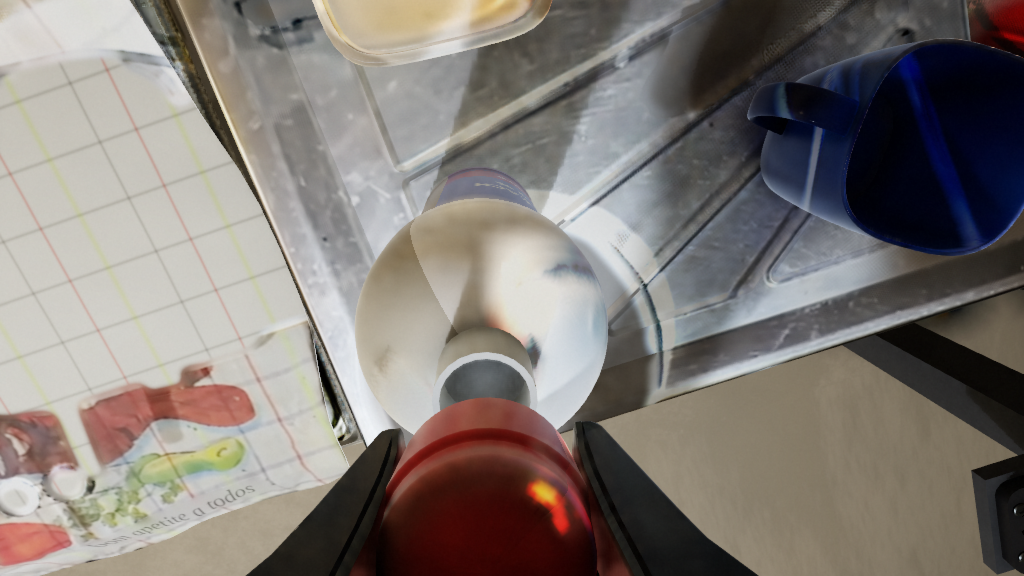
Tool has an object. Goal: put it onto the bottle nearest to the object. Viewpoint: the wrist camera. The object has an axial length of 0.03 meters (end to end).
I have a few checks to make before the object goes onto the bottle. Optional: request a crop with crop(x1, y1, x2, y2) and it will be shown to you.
crop(290, 156, 710, 576)
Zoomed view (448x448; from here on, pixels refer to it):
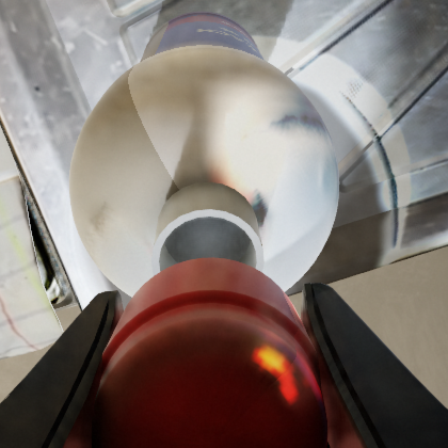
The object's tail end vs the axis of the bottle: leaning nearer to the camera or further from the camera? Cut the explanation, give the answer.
Nearer
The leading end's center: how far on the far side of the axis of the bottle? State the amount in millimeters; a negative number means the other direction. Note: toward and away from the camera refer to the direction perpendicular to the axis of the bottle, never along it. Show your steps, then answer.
Leading end at [210, 348], bottle at [208, 261]
Gap along the axis ≈ 32.7 mm
Pushed straight on, it lands at [207, 253]
Its miss has a component of 8.1 px nearer to the camera
Scale that way ≈ 4.6 px/mm
Offset = 8.1 / 4.6 = 1.8 mm
Answer: -1.8
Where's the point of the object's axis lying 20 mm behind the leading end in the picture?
[210, 404]
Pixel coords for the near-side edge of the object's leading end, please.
[208, 255]
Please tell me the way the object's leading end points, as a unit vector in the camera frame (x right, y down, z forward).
[-0.04, -0.01, 1.00]
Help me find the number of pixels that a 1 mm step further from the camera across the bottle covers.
4.6
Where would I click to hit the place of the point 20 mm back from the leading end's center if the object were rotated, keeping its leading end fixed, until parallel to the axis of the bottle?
[212, 444]
